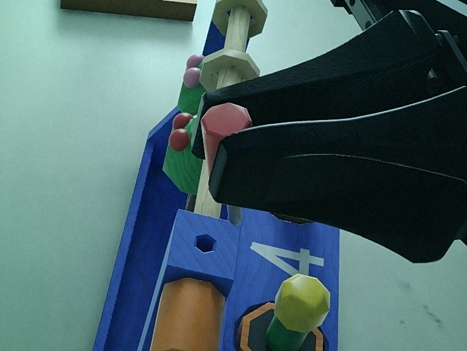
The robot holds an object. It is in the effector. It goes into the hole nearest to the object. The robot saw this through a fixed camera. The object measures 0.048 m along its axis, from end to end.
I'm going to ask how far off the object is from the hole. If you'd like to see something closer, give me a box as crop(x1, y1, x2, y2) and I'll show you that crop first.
crop(170, 190, 270, 290)
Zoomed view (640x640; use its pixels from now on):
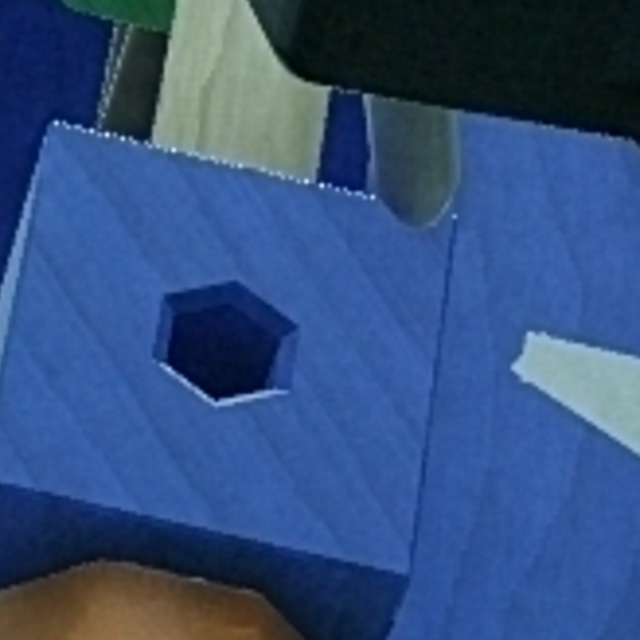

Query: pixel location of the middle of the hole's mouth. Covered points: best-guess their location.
(225, 341)

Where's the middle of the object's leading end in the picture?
(419, 213)

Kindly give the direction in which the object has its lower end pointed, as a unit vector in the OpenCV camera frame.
[0.06, 0.63, 0.77]

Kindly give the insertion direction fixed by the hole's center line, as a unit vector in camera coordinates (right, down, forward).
[-0.23, 0.66, 0.71]

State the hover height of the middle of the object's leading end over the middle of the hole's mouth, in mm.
13.0 mm

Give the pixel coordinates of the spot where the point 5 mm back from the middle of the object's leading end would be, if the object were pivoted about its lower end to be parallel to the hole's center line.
(444, 149)

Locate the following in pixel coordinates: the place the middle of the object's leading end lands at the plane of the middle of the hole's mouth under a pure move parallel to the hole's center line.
(360, 371)

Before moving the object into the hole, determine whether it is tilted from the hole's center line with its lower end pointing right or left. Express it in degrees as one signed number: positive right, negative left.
+15

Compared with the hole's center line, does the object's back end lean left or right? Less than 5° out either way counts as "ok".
left

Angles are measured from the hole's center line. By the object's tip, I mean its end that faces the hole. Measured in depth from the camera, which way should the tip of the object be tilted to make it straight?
Toward the camera
